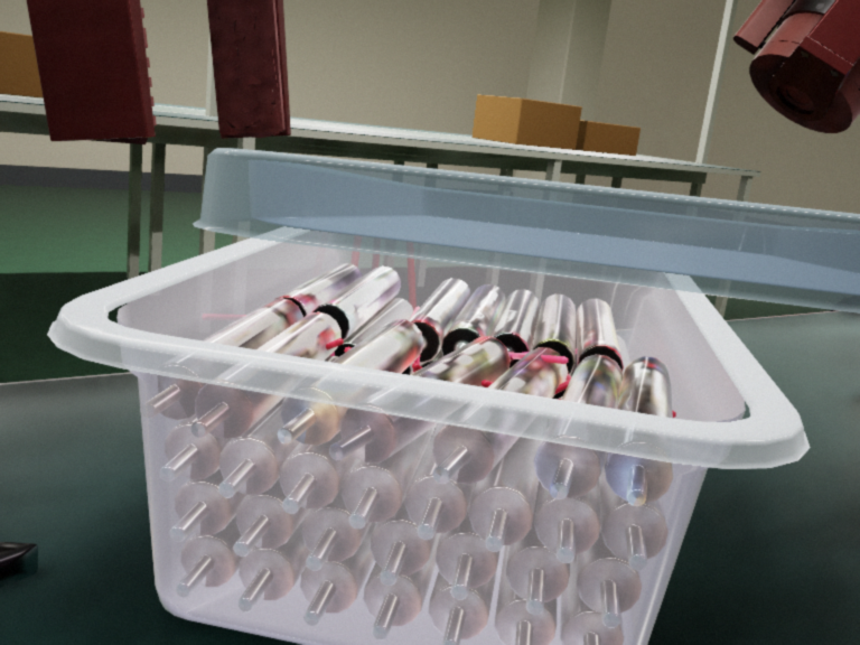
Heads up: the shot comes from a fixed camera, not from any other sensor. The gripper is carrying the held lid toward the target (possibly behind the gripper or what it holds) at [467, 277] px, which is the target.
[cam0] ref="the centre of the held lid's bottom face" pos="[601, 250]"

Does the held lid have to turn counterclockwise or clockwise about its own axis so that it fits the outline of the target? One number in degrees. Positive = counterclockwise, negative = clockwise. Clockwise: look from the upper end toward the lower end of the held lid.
0

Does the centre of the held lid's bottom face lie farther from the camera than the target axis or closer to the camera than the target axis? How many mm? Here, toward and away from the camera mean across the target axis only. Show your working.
Lower end at [601, 250], target at [467, 277]
Gap along the axis ≈ 12.6 mm
Pushed straight on, it lands at [592, 306]
Its miss has a component of 10.9 px closer to the camera
Scale that way ≈ 0.83 px/mm
Offset = 10.9 / 0.83 = 13.1 mm
Answer: Closer, 13.1 mm

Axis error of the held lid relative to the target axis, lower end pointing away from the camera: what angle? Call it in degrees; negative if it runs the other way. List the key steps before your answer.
If it were straight, the held lid would be seen about 82° from end-on
It's seen about 88° from end-on
Its upper end leans 88 - 82 = 6° farther from the camera, so its lower end points closer to the camera
Answer: -6

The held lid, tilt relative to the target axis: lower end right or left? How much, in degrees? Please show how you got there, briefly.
Lower end at [601, 250]
10 mm back along its center line: [607, 204]
If it were straight, that would be at [609, 205]
The difference has a component of 0.9 px left
At about 4.67 px/mm, that's 0.9 / 4.67 = 0.2 mm
Its upper end leans asin(0.2 / 10) = 1° that way, so its lower end points right
Answer: Right, 1 degree

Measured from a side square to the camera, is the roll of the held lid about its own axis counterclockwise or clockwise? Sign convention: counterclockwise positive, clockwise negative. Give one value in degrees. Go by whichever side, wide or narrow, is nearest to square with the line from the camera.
3
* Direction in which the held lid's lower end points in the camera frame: [-0.11, 0.98, 0.15]
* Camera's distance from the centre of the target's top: 20.1 cm
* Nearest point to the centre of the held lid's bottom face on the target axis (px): [474, 225]
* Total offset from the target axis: 32.2 mm
